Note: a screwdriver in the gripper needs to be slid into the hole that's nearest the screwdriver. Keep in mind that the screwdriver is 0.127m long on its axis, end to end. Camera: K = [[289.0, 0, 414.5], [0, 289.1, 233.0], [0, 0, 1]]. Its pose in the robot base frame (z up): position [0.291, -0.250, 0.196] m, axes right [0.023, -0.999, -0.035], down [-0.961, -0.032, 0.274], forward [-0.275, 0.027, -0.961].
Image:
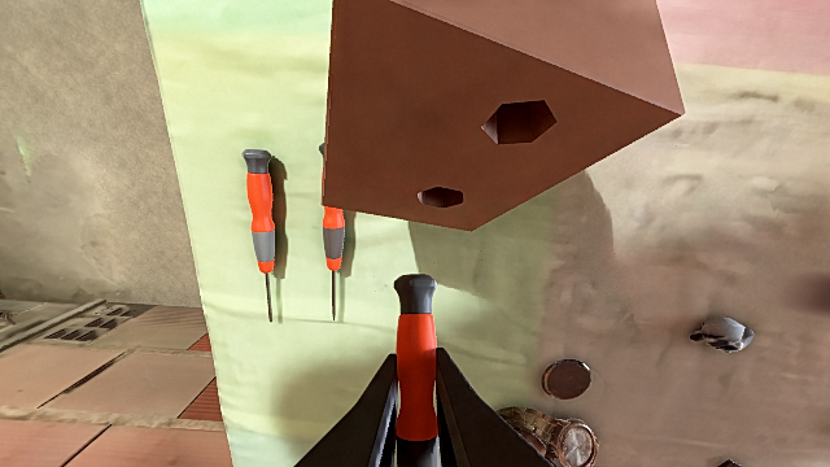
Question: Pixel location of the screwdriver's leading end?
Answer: x=415, y=275
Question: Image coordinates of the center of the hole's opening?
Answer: x=440, y=198
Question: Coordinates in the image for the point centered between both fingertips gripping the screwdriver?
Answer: x=416, y=365
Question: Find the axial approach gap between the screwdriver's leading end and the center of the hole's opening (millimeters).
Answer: 28.8
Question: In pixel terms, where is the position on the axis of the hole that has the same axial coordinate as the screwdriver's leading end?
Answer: x=437, y=272
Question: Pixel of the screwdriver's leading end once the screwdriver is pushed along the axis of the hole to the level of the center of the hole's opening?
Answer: x=419, y=207
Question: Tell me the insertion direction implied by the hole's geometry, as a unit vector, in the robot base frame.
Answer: [0.83, -0.02, -0.55]
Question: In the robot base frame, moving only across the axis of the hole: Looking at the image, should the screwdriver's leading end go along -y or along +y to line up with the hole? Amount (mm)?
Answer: 8.2 mm -y
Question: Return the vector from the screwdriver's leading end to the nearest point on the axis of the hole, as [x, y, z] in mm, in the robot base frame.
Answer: [5.3, -8.2, 8.4]
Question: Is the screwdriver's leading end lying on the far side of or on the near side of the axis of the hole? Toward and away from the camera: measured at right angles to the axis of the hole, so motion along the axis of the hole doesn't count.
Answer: Far side
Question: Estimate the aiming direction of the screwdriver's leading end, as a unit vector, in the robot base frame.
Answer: [0.84, 0.05, -0.54]
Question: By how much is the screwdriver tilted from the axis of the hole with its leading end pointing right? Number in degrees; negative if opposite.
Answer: -4
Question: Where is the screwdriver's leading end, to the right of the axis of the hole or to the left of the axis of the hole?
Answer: Left
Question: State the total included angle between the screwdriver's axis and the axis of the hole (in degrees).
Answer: 4
